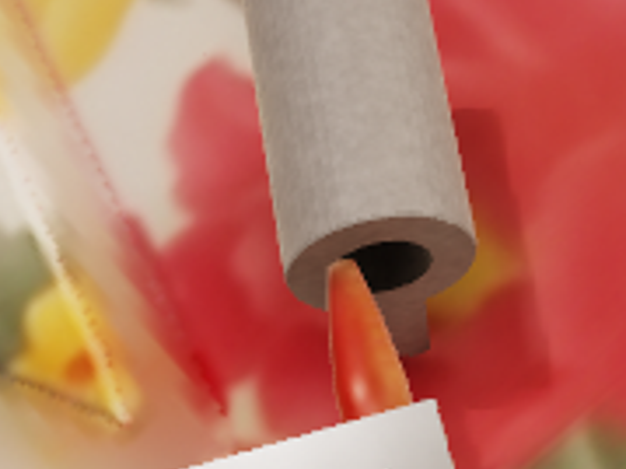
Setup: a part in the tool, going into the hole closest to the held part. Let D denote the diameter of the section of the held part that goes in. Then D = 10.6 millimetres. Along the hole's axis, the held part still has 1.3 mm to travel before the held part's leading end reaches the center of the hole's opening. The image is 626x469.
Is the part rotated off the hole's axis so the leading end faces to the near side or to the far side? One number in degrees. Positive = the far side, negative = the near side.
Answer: -2

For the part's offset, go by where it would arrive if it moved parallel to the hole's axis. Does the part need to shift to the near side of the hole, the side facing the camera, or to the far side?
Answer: far

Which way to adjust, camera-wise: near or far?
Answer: Far.

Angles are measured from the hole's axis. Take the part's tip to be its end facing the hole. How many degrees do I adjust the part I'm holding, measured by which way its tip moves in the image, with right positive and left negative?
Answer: 4°
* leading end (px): (341, 267)
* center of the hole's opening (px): (381, 267)
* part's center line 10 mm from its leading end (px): (356, 327)
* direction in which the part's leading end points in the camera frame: [-0.22, -0.94, 0.27]
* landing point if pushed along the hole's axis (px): (340, 259)
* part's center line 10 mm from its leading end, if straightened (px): (352, 327)
